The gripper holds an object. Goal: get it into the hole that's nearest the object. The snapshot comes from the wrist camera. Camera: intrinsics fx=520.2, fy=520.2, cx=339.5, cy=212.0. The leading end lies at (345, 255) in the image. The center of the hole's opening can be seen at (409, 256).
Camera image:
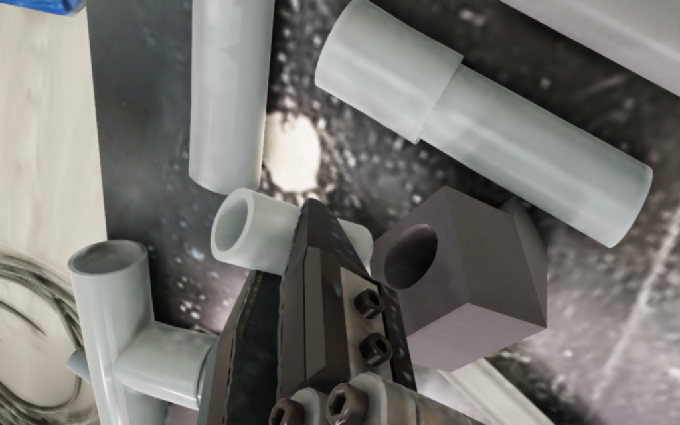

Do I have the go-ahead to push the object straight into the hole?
No. Tilt the object's rear end 12° to the far side, pivoting on its leading end. Move the object 5.6 mm toward the top of the picture and 2.4 mm to the near side. Then push it straight in.
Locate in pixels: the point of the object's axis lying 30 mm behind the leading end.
(255, 229)
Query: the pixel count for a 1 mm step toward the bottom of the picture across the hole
3.4
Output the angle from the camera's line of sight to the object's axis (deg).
48°
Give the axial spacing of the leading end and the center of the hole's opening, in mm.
19.3 mm
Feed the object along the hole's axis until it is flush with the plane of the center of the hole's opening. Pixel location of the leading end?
(398, 272)
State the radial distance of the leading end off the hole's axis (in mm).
6.1 mm
